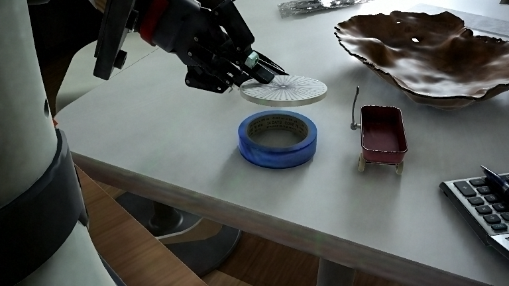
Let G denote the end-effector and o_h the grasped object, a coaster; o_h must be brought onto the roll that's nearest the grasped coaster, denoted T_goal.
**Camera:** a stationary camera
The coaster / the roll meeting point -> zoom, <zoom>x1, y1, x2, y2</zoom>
<zoom>220, 50, 360, 190</zoom>
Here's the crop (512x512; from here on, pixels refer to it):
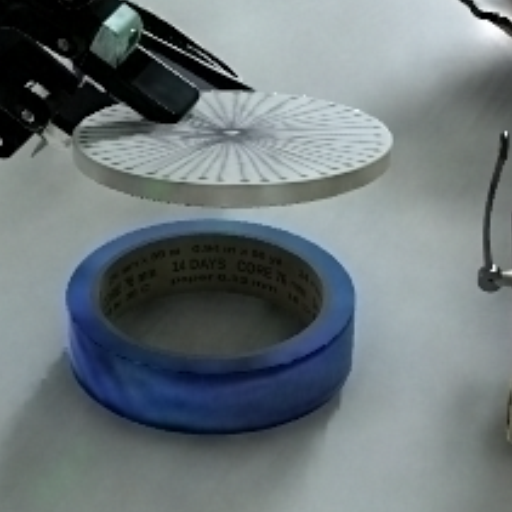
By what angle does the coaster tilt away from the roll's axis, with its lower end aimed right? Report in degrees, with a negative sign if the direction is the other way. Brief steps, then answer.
Lower end at (231, 156)
10 mm back along its center line: (231, 127)
If it were straight, that would be at (231, 129)
The difference has a component of 0.2 px right
At about 3.12 px/mm, that's 0.2 / 3.12 = 0.1 mm
Its top leans asin(0.1 / 10) = 1° that way, so its lower end points left
Answer: -1
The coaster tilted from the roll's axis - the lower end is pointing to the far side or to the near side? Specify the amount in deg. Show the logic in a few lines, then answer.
Lower end at (231, 156)
10 mm back along its center line: (231, 127)
If it were straight, that would be at (231, 129)
The difference has a component of 2.6 px to the far side
At about 1.44 px/mm, that's 2.6 / 1.44 = 1.8 mm
Its top leans asin(1.8 / 10) = 10° that way, so its lower end points to the near side
Answer: Near side, 10°
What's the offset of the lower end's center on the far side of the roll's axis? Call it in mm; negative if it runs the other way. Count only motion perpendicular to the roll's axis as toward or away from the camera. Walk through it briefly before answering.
Lower end at (231, 156), roll at (210, 290)
Gap along the axis ≈ 45.2 mm
Pushed straight on, it lands at (229, 275)
Its miss has a component of 16.0 px to the far side
Scale that way ≈ 1.59 px/mm
Offset = 16.0 / 1.59 = 10.1 mm
Answer: 10.1
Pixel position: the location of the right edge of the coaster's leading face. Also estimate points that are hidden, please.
(390, 158)
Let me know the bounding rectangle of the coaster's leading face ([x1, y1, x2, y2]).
[72, 111, 390, 210]
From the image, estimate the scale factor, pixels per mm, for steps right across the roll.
3.0
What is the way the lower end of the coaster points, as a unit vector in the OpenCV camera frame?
[0.01, 0.92, 0.40]
